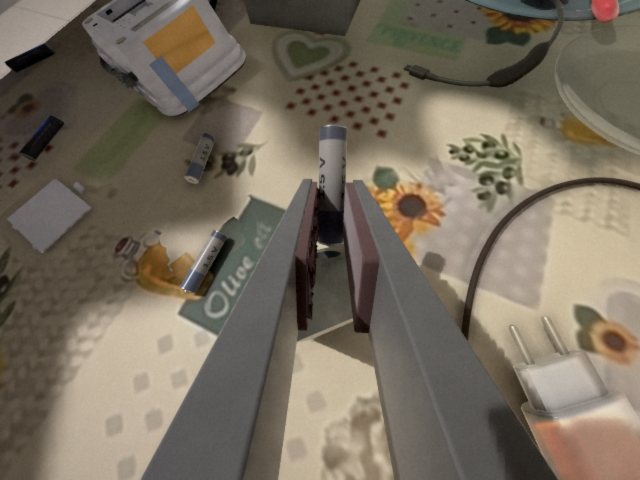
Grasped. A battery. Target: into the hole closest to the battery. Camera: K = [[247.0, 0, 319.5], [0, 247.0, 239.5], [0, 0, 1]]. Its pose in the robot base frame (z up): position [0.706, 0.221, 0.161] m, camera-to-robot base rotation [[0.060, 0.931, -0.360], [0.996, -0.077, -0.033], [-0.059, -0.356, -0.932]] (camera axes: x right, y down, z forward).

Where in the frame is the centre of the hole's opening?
(326, 254)
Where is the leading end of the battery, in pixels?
(330, 246)
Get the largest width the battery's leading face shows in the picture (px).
26
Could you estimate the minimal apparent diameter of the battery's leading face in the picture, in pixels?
5
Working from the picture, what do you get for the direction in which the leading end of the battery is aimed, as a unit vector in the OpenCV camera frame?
[-0.01, 0.98, 0.19]
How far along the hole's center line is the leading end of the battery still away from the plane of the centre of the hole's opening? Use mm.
3.4 mm
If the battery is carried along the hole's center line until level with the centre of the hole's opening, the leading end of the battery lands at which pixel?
(331, 254)
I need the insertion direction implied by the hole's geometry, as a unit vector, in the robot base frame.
[0.84, 0.00, -0.54]
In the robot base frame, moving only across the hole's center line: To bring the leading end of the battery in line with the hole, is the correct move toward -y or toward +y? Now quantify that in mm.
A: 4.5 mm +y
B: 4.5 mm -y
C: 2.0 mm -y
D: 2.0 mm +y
C
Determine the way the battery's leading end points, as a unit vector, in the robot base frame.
[0.85, -0.09, -0.52]
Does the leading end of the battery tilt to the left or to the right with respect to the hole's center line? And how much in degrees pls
5° left
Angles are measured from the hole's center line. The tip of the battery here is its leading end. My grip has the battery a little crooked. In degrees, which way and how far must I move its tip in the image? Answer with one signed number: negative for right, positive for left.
-5°
